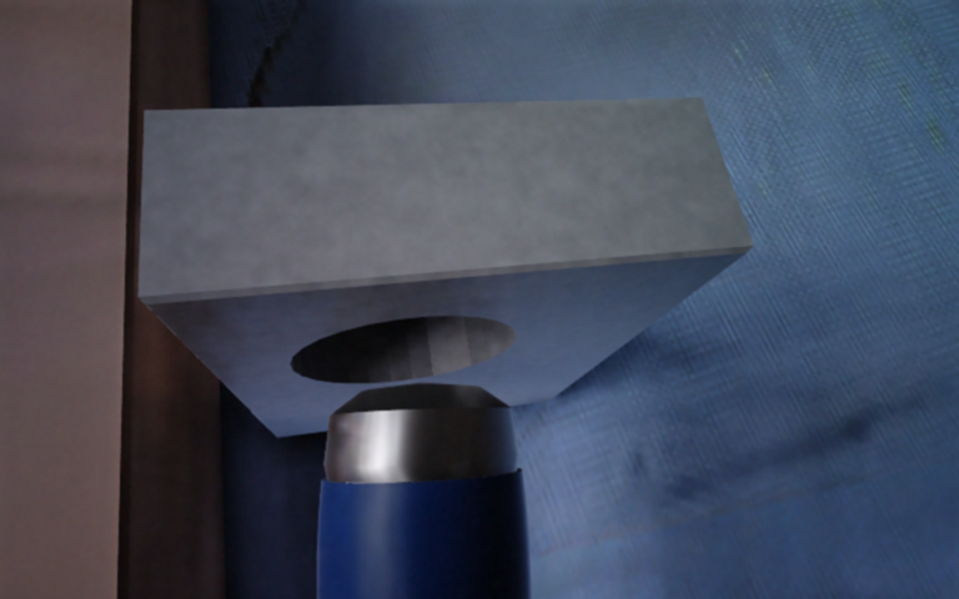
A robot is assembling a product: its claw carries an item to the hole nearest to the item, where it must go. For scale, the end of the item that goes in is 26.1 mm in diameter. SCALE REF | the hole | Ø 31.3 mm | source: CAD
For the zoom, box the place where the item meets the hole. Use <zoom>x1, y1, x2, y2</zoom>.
<zoom>80, 69, 610, 599</zoom>
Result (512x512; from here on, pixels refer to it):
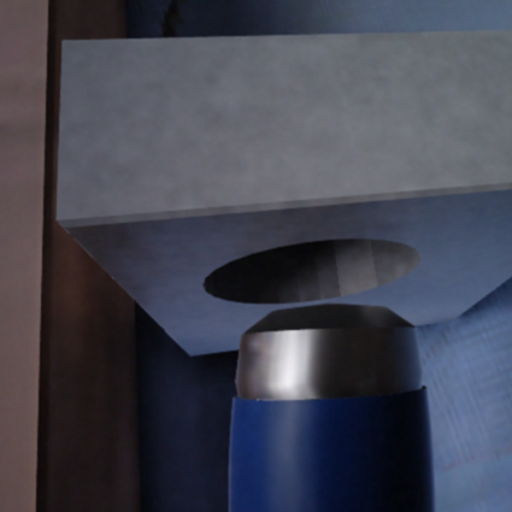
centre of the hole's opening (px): (315,276)
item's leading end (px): (329,302)
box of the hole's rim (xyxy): [202, 238, 420, 303]
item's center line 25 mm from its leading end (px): (333,492)
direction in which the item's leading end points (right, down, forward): [-0.04, -0.98, 0.21]
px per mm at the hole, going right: 6.9
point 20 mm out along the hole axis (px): (333,418)
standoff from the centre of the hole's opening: 0.5 cm
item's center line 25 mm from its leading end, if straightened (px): (355,494)
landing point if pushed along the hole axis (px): (325,271)
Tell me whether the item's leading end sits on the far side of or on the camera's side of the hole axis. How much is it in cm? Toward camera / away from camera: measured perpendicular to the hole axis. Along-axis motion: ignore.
camera's side, 0.2 cm
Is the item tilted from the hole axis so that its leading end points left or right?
right
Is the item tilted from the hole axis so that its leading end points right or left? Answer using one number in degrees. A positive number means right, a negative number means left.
6
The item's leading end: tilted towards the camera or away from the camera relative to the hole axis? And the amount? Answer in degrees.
towards, 8 deg
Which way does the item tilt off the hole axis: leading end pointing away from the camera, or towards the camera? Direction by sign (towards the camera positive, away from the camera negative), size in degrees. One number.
8
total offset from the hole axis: 0.2 cm
